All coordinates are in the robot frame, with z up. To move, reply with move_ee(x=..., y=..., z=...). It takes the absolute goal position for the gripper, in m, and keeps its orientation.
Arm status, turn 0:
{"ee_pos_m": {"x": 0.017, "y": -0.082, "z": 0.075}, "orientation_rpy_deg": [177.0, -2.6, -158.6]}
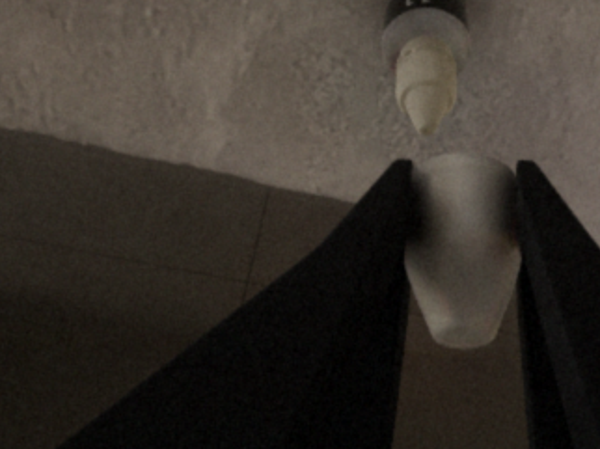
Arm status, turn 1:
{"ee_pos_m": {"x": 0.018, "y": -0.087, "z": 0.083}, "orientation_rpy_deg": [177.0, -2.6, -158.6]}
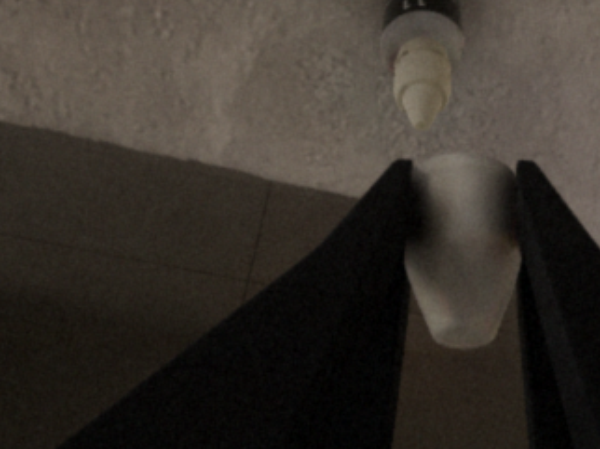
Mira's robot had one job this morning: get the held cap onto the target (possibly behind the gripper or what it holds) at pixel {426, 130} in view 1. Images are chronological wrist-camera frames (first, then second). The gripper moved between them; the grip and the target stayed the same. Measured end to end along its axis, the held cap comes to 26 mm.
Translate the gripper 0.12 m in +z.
move_ee(x=0.018, y=-0.087, z=0.203)
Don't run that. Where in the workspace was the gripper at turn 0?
{"x": 0.017, "y": -0.082, "z": 0.075}
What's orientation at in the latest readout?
[177.0, -2.6, -158.6]
